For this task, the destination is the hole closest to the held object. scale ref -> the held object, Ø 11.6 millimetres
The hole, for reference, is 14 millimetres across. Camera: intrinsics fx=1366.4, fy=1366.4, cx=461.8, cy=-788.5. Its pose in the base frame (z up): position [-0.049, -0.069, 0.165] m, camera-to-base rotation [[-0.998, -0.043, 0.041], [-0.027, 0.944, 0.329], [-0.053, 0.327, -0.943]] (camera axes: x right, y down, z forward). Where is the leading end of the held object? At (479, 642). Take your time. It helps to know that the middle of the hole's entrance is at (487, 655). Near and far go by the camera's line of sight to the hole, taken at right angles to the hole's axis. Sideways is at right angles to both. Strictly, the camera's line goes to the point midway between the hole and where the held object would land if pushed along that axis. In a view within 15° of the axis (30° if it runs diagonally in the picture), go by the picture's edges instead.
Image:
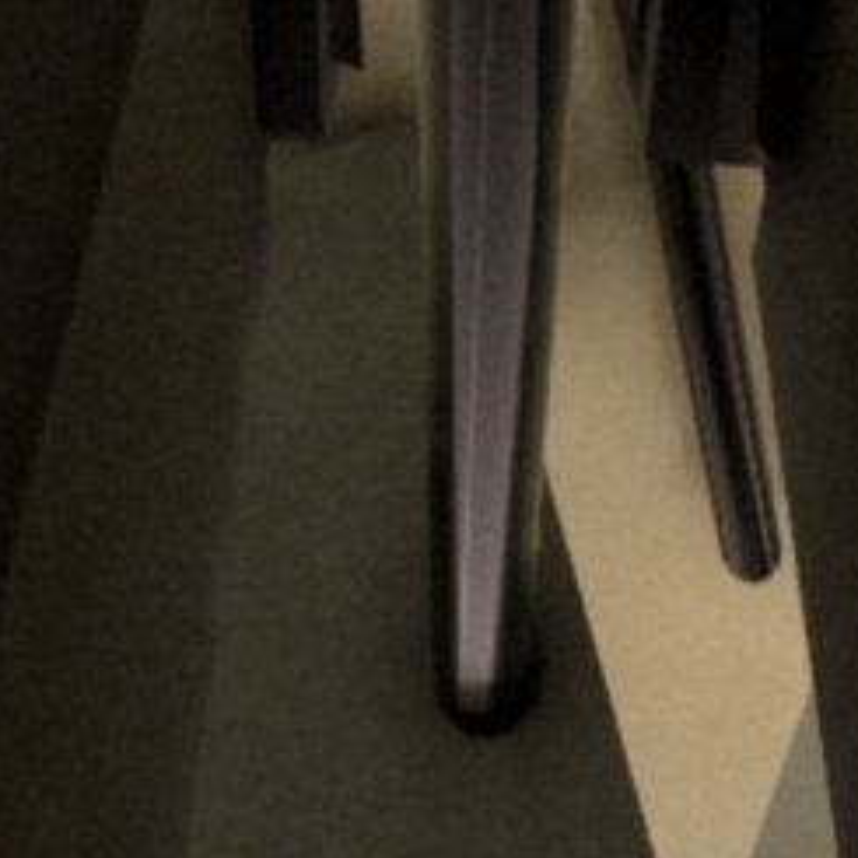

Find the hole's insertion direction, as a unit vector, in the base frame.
[-0.22, 0.98, 0.00]
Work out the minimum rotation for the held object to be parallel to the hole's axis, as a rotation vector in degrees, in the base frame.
[10, 2, 12]
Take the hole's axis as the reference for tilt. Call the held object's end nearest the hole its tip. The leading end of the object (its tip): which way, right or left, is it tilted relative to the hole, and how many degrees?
Left, 6°
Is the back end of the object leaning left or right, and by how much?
Right, 6°
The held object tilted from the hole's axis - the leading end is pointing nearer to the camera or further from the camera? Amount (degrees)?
14° further
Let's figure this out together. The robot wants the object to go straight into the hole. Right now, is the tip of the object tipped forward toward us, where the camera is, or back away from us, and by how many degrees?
Back away from us, 14 degrees.
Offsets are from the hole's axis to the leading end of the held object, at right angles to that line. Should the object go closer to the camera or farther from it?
Closer
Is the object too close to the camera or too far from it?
Too far
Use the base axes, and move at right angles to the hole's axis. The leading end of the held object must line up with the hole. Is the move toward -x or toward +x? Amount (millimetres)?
1 mm -x
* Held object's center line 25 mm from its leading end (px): (481, 558)
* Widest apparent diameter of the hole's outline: 158 px
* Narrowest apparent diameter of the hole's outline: 115 px
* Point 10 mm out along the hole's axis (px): (471, 603)
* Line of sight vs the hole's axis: 27°
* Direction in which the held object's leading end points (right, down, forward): [0.00, 0.87, 0.49]
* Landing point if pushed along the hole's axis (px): (482, 651)
